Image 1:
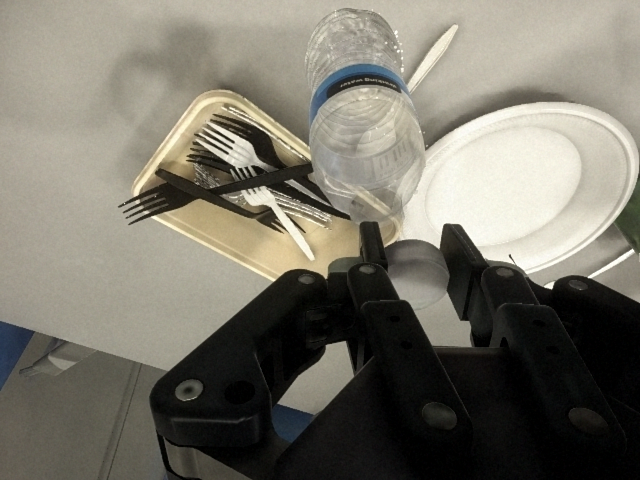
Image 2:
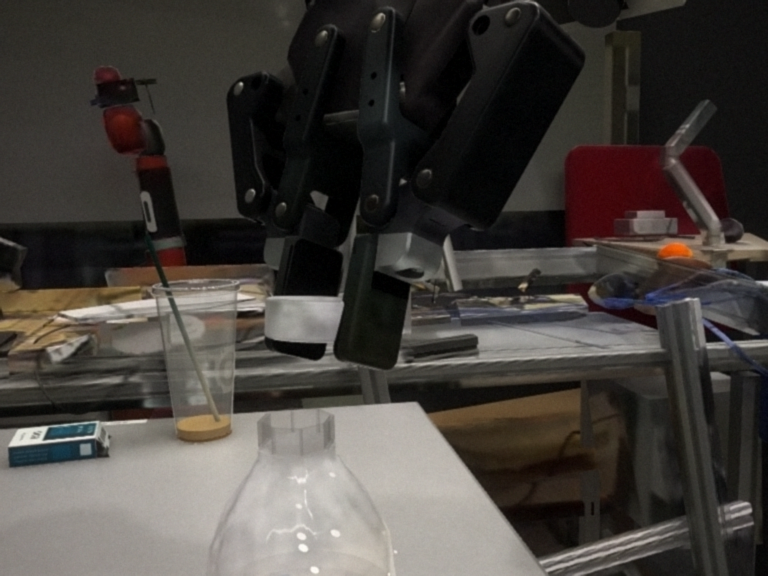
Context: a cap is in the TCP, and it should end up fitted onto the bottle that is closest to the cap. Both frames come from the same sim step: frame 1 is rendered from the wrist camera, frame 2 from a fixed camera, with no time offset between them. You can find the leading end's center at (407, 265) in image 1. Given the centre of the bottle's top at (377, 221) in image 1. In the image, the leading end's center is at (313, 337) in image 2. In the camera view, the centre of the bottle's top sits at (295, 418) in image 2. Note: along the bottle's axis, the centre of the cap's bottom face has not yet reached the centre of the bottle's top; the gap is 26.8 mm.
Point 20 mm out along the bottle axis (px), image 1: (382, 254)
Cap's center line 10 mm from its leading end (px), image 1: (411, 283)
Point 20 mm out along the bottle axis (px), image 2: (293, 356)
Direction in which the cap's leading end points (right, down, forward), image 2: [-0.03, 1.00, 0.03]
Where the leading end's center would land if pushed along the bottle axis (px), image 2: (316, 423)
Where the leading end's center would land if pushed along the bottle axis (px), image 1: (397, 220)
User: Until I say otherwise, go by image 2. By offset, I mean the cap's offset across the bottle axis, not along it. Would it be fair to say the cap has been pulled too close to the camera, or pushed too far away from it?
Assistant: pulled
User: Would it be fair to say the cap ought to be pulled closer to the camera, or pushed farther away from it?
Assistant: pushed
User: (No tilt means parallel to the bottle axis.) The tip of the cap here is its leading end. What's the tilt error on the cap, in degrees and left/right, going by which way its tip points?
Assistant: 4° left
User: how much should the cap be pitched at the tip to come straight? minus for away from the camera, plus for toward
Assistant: -5°
